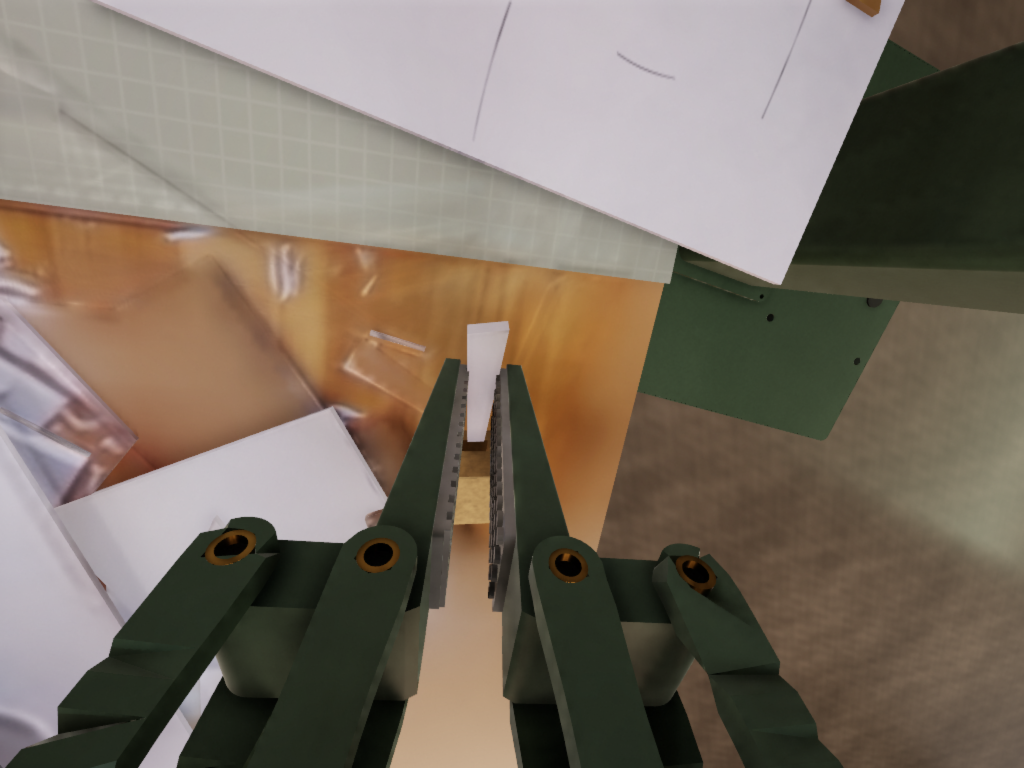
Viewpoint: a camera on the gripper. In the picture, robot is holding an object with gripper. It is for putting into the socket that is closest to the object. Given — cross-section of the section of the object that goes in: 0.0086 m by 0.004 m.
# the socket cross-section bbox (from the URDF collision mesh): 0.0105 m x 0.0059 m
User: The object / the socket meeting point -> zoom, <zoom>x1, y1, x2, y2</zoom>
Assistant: <zoom>410, 350, 530, 470</zoom>
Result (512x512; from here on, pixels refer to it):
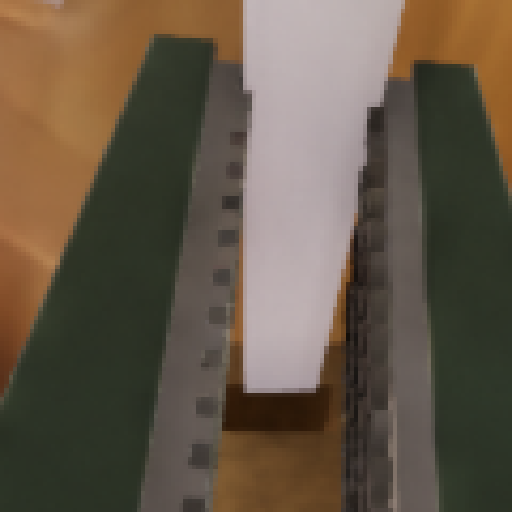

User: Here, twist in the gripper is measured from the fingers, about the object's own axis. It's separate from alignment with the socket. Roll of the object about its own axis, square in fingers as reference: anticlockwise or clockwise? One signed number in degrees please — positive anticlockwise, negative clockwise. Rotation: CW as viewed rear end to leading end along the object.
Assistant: 4.9

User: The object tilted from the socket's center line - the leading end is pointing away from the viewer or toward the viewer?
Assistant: Away

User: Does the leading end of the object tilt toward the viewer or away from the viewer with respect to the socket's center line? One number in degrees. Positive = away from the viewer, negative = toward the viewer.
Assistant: 10.6

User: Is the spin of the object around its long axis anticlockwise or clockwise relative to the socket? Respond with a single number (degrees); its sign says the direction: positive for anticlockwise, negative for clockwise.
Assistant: -1.6

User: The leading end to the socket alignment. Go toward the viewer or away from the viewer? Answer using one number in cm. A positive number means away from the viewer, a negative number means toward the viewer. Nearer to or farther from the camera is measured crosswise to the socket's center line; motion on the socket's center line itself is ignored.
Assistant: 0.03

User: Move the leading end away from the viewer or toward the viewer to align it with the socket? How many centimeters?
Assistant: 0.03 cm away

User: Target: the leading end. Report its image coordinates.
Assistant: (280, 374)

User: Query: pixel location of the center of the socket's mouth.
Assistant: (277, 408)

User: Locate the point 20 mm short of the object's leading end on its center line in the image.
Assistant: (293, 235)

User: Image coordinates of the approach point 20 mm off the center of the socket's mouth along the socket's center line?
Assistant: (295, 243)

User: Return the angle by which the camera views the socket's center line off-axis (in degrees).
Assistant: 43.6

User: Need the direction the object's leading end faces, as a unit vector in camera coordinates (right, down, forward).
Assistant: [-0.12, 0.66, 0.74]

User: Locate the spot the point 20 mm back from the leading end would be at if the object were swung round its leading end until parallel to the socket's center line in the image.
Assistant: (299, 203)

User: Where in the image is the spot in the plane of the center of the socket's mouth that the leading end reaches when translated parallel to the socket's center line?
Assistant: (276, 410)

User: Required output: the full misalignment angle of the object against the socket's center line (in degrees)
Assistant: 10.6
